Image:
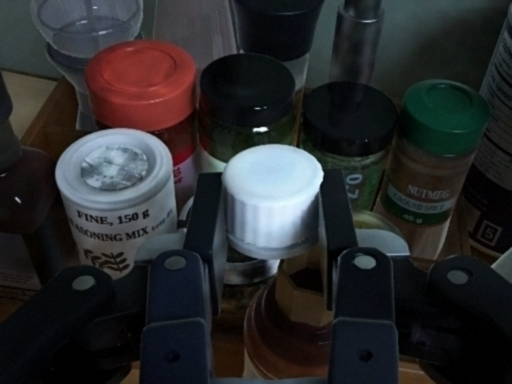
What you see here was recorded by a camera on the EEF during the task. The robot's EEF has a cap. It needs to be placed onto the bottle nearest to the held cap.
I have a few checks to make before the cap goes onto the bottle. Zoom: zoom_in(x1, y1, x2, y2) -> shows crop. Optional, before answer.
zoom_in(130, 84, 430, 384)
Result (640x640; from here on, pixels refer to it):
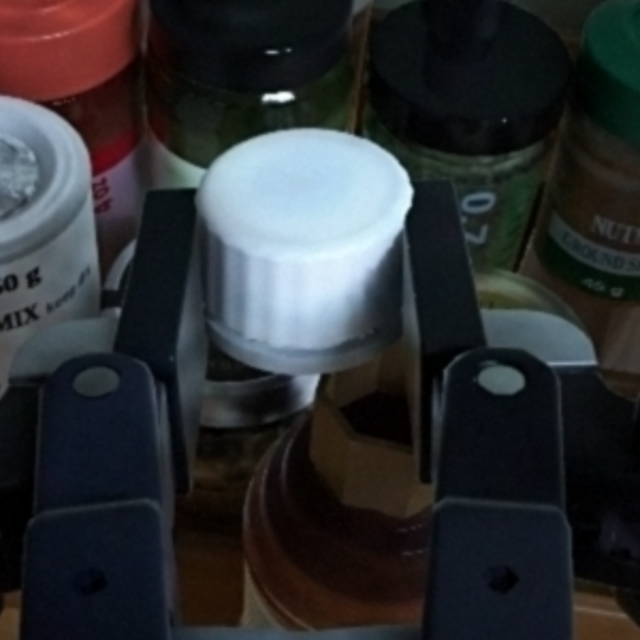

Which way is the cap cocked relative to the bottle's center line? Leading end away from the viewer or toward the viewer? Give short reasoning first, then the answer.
Leading end at (305, 298)
10 mm back along its center line: (304, 241)
If it were straight, that would be at (309, 248)
The difference has a component of 6.5 px away from the viewer
At about 5.53 px/mm, that's 6.5 / 5.53 = 1.2 mm
Its rear end leans asin(1.2 / 10) = 7° that way, so its leading end points toward the viewer
Final answer: toward

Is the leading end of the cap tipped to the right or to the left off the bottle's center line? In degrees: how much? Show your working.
Leading end at (305, 298)
10 mm back along its center line: (304, 241)
If it were straight, that would be at (309, 248)
The difference has a component of 6.4 px to the left
At about 7.6 px/mm, that's 6.4 / 7.6 = 0.8 mm
Its rear end leans asin(0.8 / 10) = 5° that way, so its leading end points to the right
Final answer: right, 5 degrees

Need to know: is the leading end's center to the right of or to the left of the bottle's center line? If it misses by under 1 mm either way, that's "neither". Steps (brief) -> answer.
Leading end at (305, 298), bottle at (399, 383)
Gap along the axis ≈ 16.5 mm
Pushed straight on, it lands at (300, 372)
Its miss has a component of 99.6 px to the left
Scale that way ≈ 6.89 px/mm
Offset = 99.6 / 6.89 = 14.5 mm
Final answer: left

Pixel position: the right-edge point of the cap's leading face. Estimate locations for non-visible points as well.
(416, 305)

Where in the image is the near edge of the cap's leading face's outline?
(291, 376)

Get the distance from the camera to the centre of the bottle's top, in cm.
18.9 cm

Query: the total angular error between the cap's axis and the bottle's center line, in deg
8 degrees

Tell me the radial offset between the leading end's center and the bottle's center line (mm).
14.5 mm
